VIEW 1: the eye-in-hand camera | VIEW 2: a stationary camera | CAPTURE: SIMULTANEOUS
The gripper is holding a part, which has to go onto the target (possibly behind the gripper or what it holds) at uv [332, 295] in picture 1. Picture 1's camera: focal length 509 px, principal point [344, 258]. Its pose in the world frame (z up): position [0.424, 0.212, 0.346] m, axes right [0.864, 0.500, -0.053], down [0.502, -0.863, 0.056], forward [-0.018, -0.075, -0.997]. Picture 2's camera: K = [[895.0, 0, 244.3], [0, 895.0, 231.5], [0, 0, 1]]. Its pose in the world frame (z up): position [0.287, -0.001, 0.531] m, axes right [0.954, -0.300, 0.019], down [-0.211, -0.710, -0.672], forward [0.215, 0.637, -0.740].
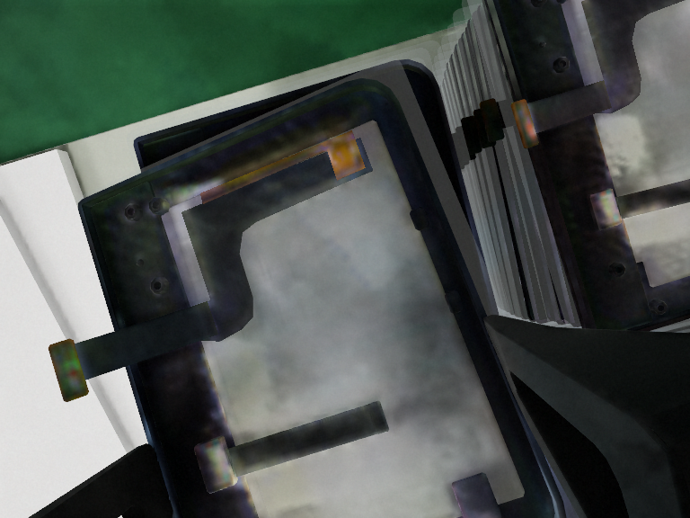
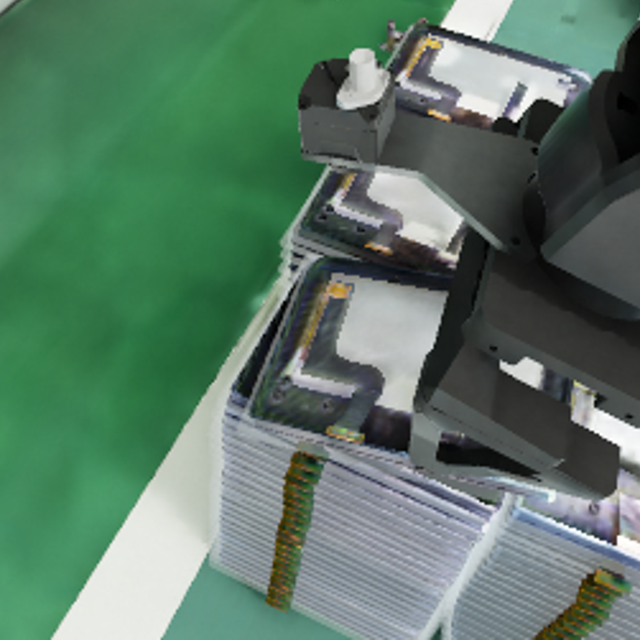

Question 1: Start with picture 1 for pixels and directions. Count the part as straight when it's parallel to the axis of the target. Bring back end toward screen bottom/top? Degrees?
Toward screen bottom, 8.1°
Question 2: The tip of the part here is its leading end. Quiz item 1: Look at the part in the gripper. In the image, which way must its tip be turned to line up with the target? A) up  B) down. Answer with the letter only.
A
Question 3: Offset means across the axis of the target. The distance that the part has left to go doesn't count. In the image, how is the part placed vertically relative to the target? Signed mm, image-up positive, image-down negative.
-12.8 mm
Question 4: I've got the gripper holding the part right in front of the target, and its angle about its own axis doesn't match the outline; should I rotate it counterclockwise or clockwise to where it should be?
Rotate it 6.2° clockwise.
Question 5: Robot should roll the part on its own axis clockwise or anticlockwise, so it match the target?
clockwise
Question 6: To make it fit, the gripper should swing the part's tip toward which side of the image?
Left
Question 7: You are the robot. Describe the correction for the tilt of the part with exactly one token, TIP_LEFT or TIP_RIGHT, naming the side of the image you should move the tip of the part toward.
TIP_LEFT
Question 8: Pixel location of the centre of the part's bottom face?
[308, 352]
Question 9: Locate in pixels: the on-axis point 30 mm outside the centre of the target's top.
[322, 311]
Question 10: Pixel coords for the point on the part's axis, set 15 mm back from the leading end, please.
[293, 358]
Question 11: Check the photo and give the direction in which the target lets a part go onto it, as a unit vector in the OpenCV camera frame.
[0.05, -0.06, 1.00]
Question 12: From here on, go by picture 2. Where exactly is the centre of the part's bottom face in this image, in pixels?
[419, 368]
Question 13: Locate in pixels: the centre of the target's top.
[395, 367]
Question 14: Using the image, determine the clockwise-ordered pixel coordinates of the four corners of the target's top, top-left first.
[313, 250], [556, 345], [499, 514], [227, 391]
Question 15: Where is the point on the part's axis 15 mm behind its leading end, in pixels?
[418, 348]
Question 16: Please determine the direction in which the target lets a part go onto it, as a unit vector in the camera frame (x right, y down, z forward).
[-0.02, 0.67, 0.74]
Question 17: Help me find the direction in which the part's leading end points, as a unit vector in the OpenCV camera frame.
[0.16, 0.67, 0.72]
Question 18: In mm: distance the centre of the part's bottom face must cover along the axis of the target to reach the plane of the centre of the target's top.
17.7 mm
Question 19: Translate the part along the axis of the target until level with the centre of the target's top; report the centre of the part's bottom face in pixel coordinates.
[413, 391]
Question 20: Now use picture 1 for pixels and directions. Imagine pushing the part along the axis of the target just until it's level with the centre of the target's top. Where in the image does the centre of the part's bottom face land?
[315, 337]
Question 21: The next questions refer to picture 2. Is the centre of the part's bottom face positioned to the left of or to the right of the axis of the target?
right
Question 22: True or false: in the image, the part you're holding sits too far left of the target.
False
